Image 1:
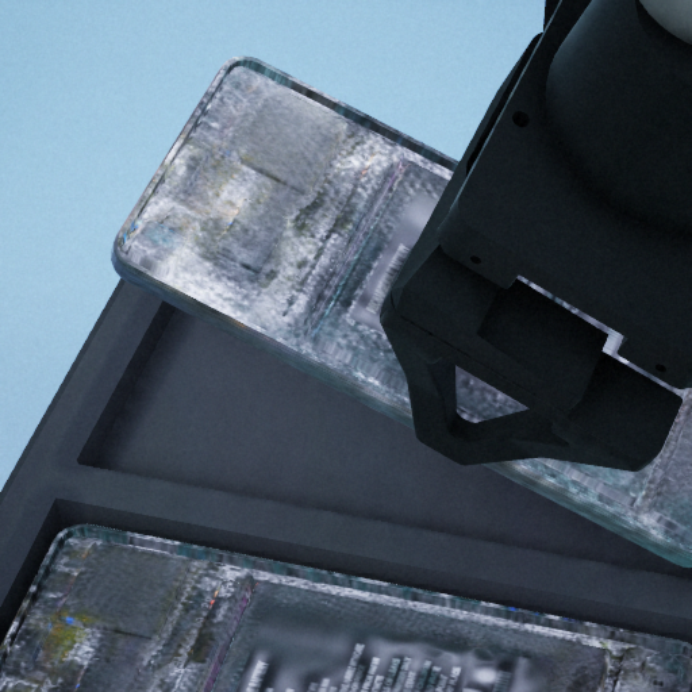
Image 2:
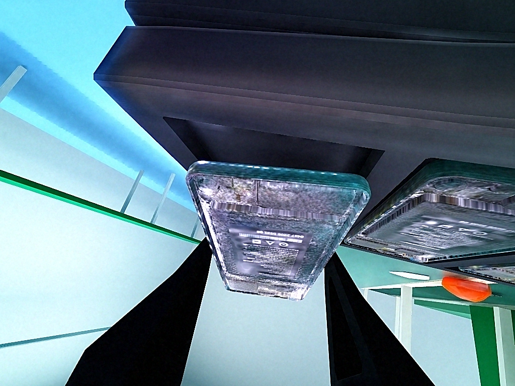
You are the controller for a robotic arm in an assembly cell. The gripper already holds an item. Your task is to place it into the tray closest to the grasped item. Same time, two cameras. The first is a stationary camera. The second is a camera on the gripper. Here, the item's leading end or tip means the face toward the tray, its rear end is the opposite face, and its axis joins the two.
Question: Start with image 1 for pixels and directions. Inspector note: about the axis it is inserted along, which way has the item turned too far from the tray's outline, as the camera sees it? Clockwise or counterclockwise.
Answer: clockwise

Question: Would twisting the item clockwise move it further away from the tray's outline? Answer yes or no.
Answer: Yes

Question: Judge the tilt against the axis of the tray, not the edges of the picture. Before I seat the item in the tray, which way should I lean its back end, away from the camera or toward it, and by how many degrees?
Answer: Away from the camera, by 15 degrees.

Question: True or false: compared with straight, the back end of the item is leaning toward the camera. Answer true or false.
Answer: true

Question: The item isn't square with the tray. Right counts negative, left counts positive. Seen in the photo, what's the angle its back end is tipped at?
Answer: -15°
